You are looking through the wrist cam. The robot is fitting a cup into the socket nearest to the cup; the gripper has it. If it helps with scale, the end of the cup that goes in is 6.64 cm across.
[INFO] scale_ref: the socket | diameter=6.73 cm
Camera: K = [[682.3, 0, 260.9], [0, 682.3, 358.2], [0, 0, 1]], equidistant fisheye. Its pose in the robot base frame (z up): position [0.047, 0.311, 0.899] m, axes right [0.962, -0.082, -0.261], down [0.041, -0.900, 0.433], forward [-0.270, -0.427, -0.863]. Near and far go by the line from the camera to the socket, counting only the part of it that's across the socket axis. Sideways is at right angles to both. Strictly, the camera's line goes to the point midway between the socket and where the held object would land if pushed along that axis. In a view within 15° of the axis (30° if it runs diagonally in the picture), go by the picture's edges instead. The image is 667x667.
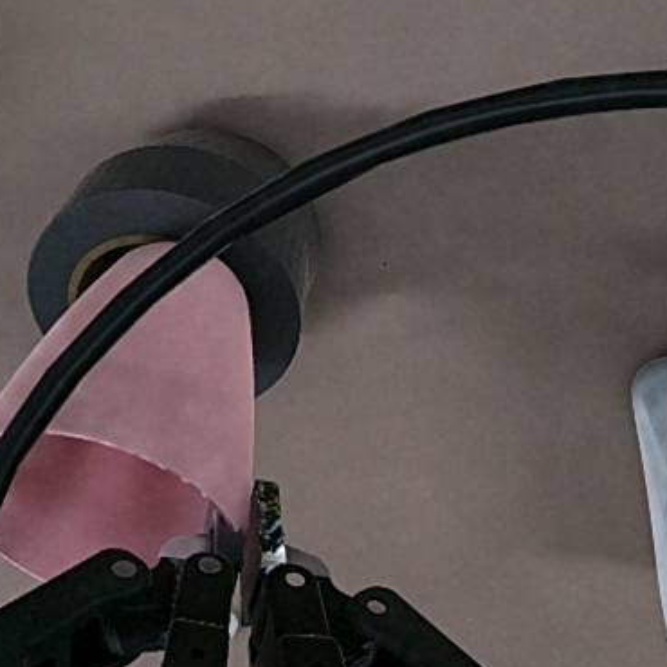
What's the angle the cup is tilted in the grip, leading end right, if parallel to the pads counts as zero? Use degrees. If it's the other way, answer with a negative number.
5
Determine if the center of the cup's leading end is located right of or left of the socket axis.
right
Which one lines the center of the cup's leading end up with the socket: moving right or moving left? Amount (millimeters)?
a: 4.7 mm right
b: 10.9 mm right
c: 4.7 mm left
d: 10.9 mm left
c
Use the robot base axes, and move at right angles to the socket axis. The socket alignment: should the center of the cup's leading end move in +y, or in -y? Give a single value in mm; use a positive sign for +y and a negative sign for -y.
-9.8
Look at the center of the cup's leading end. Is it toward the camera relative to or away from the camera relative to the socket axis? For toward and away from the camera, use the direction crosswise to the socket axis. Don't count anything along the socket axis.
toward
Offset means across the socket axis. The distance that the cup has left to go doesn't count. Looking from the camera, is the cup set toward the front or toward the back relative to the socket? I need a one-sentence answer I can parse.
It is set toward the front.
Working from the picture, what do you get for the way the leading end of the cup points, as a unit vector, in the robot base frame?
[-0.10, 0.26, -0.96]
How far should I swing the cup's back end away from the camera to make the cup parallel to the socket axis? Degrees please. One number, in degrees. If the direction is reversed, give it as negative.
1
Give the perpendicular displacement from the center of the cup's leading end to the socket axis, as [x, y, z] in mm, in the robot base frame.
[-11.2, -9.8, -1.7]
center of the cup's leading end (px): [177, 301]
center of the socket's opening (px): [158, 316]
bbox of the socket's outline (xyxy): [76, 243, 243, 379]
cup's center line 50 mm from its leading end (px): [142, 394]
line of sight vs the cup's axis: 39 deg
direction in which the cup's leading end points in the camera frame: [0.13, -0.65, 0.75]
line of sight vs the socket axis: 42 deg
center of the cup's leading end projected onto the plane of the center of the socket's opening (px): [179, 294]
